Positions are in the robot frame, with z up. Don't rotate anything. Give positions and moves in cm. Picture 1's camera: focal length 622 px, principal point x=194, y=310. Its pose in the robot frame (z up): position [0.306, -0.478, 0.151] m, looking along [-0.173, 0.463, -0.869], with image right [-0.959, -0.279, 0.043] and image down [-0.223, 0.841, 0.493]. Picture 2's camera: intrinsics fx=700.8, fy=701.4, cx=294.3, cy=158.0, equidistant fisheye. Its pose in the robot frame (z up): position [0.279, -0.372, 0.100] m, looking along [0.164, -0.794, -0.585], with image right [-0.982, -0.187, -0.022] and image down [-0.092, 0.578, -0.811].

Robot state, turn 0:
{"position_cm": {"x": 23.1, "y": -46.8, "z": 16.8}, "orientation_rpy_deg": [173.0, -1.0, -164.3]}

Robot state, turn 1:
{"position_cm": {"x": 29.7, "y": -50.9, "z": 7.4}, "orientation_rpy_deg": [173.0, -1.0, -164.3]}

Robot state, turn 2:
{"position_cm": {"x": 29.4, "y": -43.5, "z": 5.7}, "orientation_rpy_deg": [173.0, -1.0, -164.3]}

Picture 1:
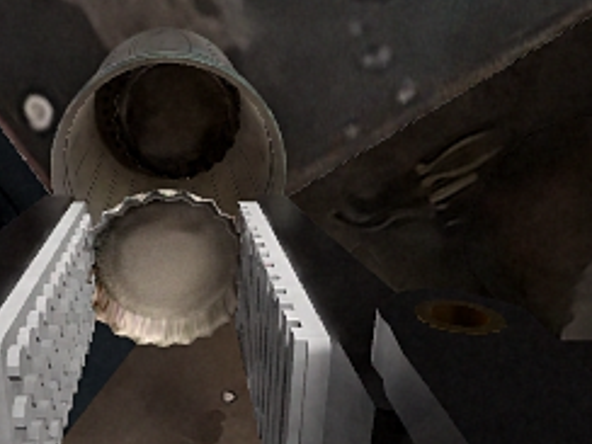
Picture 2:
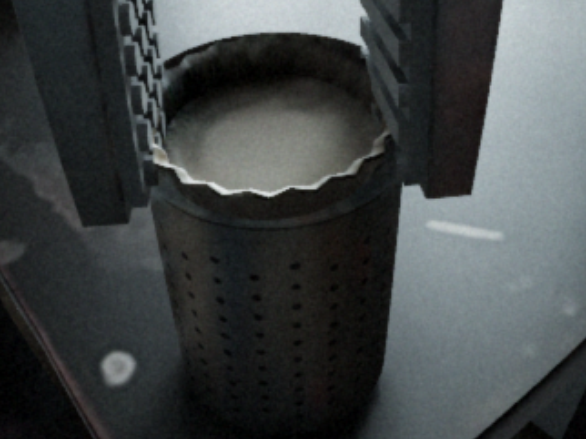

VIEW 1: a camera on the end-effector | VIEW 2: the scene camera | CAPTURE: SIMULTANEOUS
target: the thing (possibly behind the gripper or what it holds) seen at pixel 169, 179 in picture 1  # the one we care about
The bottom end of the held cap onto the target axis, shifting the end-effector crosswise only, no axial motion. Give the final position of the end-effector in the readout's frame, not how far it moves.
{"x": 29.7, "y": -44.8, "z": 5.7}
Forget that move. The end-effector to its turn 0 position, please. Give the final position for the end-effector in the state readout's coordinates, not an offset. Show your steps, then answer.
Now at {"x": 29.4, "y": -43.5, "z": 5.7}
Move by {"x": -6.3, "y": -3.3, "z": 11.1}
x: 29.4 - 6.3 = 23.1
y: -43.5 - 3.3 = -46.8
z: 5.7 + 11.1 = 16.8
So: {"x": 23.1, "y": -46.8, "z": 16.8}
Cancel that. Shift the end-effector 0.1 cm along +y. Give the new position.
{"x": 29.4, "y": -43.4, "z": 5.7}
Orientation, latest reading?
[173.0, -1.0, -164.3]
